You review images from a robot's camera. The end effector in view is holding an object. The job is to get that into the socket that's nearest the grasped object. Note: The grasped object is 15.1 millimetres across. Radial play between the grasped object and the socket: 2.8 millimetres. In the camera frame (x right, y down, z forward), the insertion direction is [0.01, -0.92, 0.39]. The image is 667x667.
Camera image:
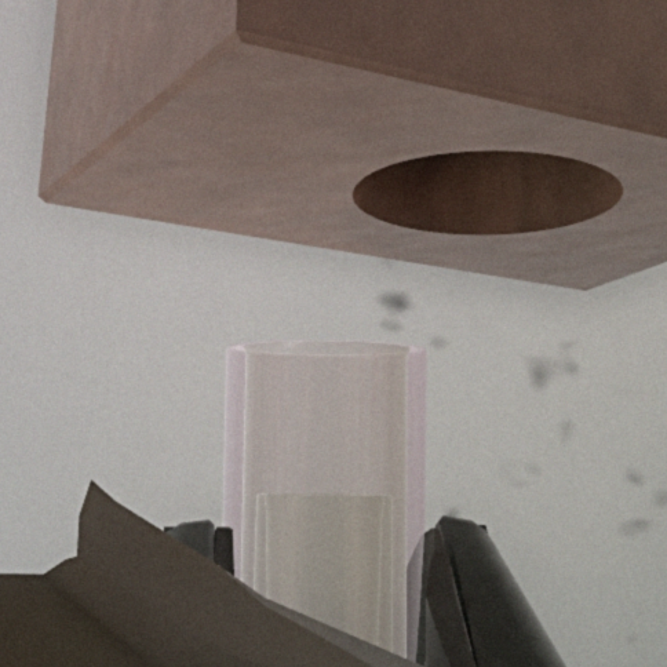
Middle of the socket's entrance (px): (487, 196)
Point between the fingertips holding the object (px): (323, 590)
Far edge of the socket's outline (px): (481, 235)
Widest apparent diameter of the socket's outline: 270 px
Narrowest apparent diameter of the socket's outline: 84 px
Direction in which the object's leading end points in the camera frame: [0.01, -0.97, 0.26]
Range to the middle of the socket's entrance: 11.7 cm
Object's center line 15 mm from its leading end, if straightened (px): (322, 556)
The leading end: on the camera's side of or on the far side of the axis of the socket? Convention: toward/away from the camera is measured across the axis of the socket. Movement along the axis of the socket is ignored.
Far side
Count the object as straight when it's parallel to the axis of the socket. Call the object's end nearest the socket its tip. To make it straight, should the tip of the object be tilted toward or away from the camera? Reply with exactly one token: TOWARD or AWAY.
AWAY
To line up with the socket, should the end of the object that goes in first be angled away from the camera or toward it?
away
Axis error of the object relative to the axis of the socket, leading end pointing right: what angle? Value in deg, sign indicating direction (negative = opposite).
0
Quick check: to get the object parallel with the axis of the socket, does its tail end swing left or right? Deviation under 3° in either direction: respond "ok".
ok
